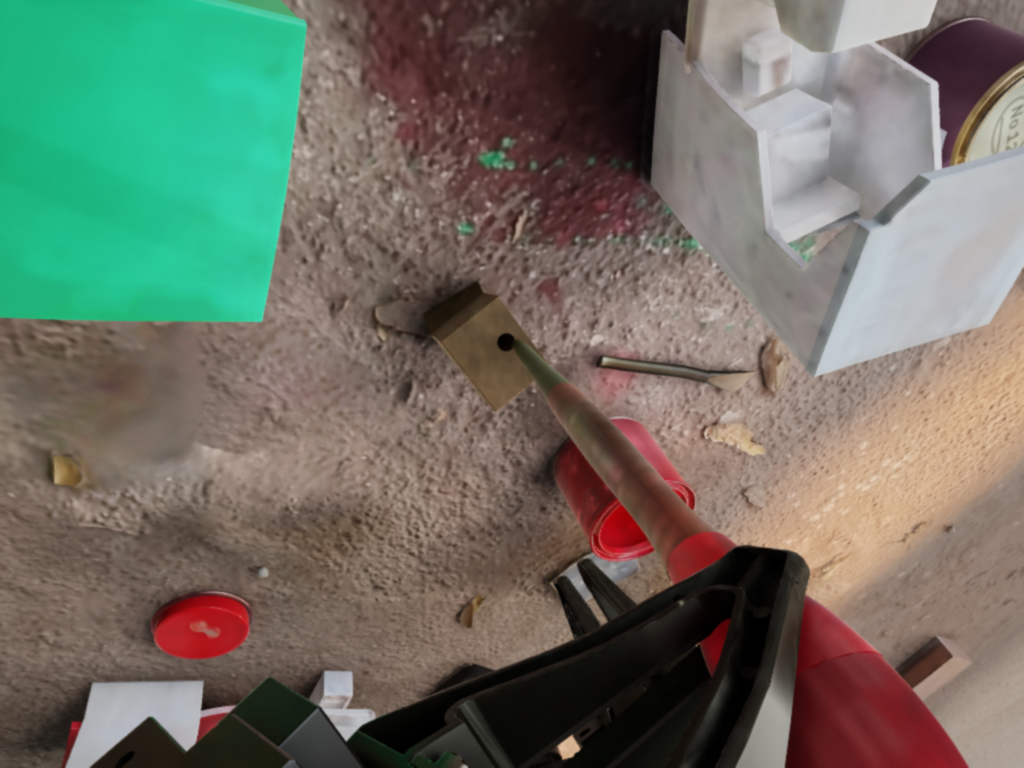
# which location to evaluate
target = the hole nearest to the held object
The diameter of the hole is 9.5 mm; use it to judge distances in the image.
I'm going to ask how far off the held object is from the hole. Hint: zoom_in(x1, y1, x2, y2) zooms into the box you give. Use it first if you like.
zoom_in(450, 280, 550, 380)
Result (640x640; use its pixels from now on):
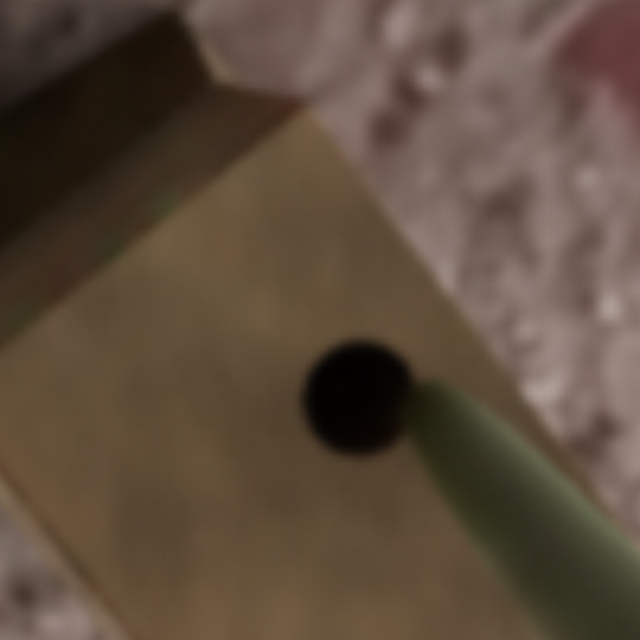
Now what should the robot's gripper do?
Tilt the held object's rear end 4° to the right and 5° toward the top of the picture, pivoting on its leading end. Shift the held object 4.4 mm to the left. Then guide it straight in.
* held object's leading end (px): [422, 399]
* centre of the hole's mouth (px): [360, 399]
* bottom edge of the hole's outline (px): [360, 457]
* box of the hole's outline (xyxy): [302, 340, 417, 457]
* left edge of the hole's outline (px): [302, 400]
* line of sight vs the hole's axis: 14°
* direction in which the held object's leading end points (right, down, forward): [-0.15, -0.24, 0.96]
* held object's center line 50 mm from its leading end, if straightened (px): [585, 472]
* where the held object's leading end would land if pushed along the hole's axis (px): [412, 395]
